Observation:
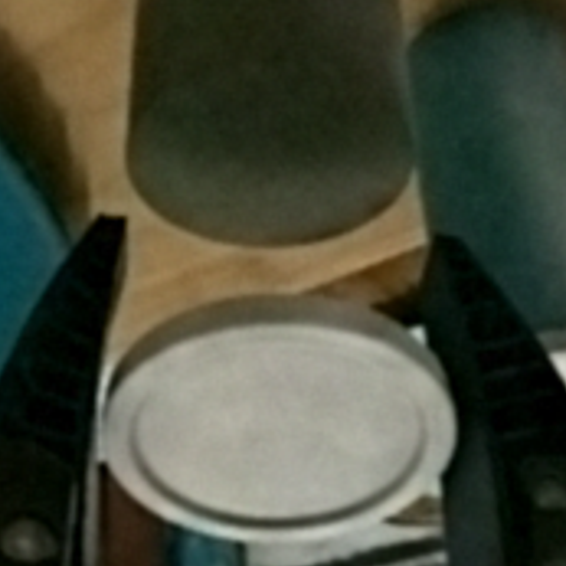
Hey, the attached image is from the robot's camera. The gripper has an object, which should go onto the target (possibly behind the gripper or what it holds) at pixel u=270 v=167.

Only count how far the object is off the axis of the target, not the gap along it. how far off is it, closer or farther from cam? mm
farther, 7.0 mm

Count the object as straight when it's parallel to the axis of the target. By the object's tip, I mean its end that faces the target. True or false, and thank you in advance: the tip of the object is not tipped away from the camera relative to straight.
False

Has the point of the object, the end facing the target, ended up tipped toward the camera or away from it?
Away from it
